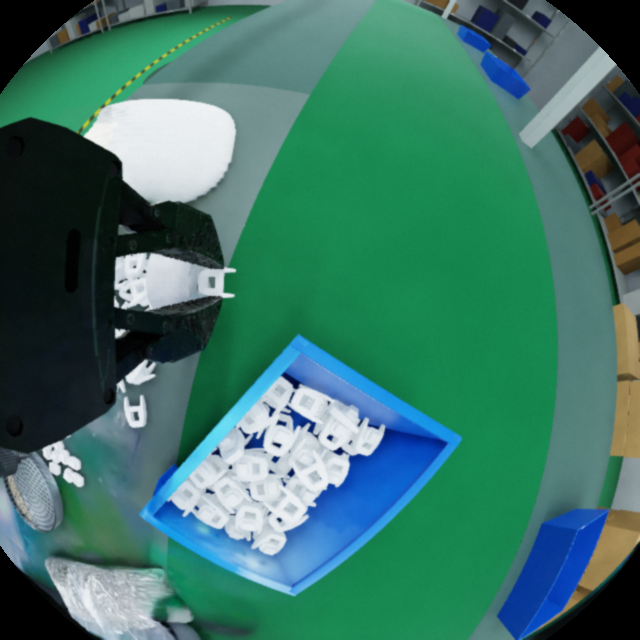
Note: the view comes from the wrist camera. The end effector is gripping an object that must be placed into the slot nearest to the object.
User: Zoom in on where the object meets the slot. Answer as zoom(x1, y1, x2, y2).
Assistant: zoom(160, 230, 260, 330)
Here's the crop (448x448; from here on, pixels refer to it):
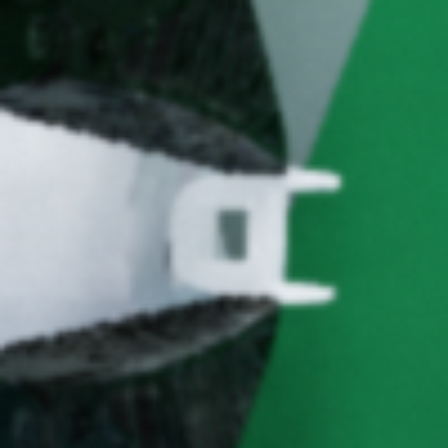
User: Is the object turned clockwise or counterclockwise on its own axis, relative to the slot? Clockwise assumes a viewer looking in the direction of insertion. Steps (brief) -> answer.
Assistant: Across its leading end, its midline runs from (177, 275) to (182, 192)
Matched to the slot, that would run from (170, 273) to (188, 195)
So it's rolled about 18° counterclockwise
So: counterclockwise
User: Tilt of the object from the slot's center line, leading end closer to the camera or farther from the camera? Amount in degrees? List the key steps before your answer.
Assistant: If it were straight, the object would be seen about 74° from end-on
It's seen about 57° from end-on
Its tail end leans 74 - 57 = 17° closer to the camera, so its leading end points farther from the camera
So: 17° farther
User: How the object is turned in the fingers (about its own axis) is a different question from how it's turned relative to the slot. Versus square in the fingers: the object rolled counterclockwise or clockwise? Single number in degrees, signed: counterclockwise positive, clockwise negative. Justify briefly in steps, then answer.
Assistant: Across its leading end, its midline runs from (177, 275) to (182, 192)
Square in the fingers, that would run from (178, 275) to (181, 192)
So it's rolled about 2° clockwise
So: -2
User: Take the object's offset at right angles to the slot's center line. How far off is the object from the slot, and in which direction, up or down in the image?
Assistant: 3.2 mm down
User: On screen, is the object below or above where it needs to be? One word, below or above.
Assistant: below
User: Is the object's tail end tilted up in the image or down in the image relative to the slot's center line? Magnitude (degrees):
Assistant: 1° up
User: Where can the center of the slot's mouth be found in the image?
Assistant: (180, 216)
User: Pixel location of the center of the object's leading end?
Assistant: (179, 233)
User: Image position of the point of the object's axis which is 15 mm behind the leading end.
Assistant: (251, 235)
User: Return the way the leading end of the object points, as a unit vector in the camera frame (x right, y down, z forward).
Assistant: [-0.99, -0.07, 0.12]
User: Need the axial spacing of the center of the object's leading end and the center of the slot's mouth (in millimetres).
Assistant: 3.6
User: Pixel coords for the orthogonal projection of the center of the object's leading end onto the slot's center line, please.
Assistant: (199, 217)
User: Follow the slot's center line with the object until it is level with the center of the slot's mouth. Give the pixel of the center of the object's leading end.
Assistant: (160, 233)
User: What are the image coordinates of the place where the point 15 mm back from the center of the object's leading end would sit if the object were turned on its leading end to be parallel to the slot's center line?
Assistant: (260, 236)
